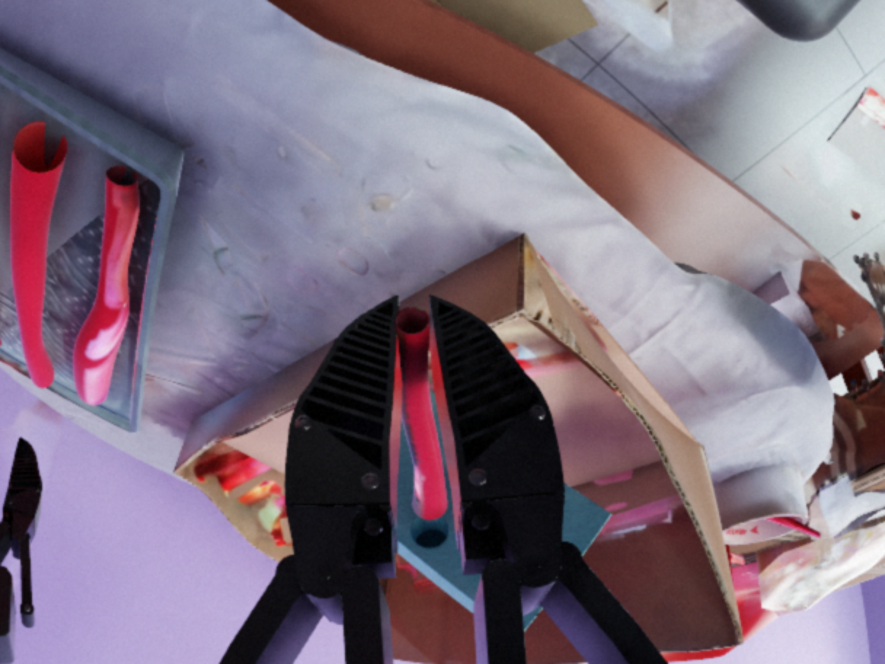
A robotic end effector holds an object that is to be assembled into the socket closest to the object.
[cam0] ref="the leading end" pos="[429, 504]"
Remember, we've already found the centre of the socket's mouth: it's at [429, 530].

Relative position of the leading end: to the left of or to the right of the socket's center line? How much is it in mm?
right, 2.0 mm
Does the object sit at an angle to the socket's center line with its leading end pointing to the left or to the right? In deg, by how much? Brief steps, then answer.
Leading end at [429, 504]
50 mm back along its center line: [424, 459]
If it were straight, that would be at [423, 458]
The difference has a component of 0.9 px to the right
At about 2.58 px/mm, that's 0.9 / 2.58 = 0.3 mm
Its rear end leans asin(0.3 / 50) = 0° that way
Answer: 0°
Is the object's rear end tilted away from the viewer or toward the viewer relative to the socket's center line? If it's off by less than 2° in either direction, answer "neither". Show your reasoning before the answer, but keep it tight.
If it were straight, the object would be seen about 21° from end-on
It's seen about 21° from end-on
Its rear end leans 21 - 21 = 0°
Answer: neither
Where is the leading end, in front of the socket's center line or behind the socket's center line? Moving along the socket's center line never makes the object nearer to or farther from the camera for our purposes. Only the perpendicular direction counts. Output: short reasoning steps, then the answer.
Leading end at [429, 504], socket at [429, 530]
Gap along the axis ≈ 10.7 mm
Pushed straight in, it lands at [431, 511]
Its miss has a component of 18.0 px away from the viewer
Scale that way ≈ 1.91 px/mm
Offset = 18.0 / 1.91 = 9.4 mm
Answer: behind
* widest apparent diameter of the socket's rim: 38 px
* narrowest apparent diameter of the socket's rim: 35 px
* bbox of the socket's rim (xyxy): [410, 512, 448, 548]
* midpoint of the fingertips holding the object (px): [415, 330]
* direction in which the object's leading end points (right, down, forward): [0.03, 0.67, 0.74]
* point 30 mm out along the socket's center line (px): [426, 508]
